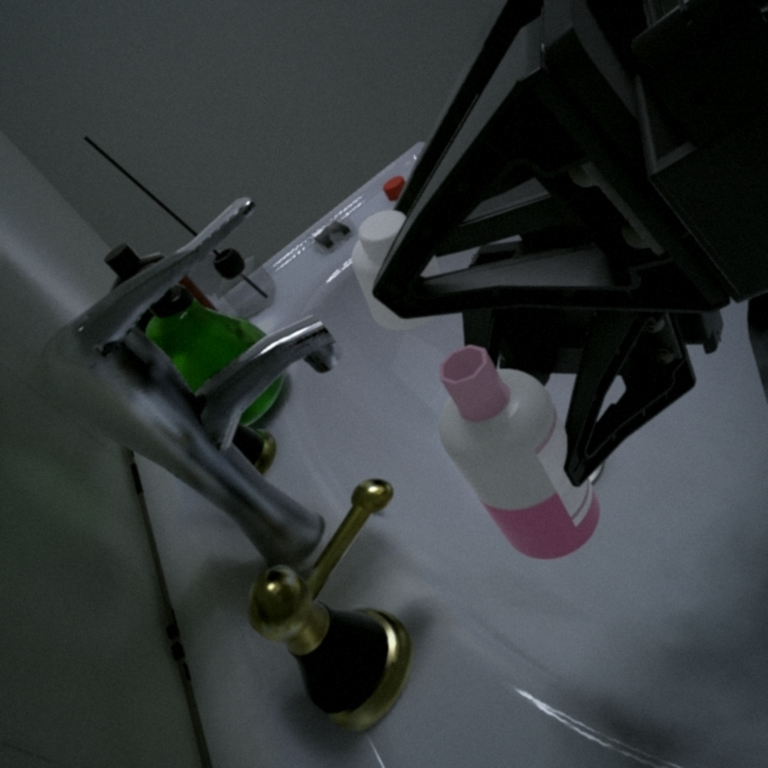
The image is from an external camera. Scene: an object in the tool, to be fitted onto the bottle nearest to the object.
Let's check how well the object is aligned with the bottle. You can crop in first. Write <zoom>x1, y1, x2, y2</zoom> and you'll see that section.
<zoom>260, 160, 540, 440</zoom>
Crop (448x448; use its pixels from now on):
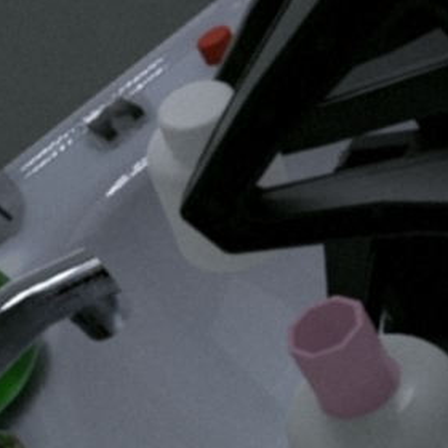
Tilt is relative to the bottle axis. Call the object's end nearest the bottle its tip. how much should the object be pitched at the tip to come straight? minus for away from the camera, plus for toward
+10°
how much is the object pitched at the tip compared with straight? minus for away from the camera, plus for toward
-10°
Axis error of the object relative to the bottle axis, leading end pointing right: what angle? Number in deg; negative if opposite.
-9
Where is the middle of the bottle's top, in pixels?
(324,326)
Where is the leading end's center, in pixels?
(237,227)
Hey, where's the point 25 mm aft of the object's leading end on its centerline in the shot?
(202,124)
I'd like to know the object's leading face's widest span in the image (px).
122 px
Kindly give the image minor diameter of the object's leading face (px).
80 px
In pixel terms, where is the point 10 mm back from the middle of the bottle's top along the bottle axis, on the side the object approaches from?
(305,294)
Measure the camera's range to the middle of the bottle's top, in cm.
21.1 cm
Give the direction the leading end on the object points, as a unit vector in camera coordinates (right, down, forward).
[0.27, 0.62, 0.73]
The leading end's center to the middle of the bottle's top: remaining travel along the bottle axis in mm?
33.1 mm
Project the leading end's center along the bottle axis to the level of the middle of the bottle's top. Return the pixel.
(305,341)
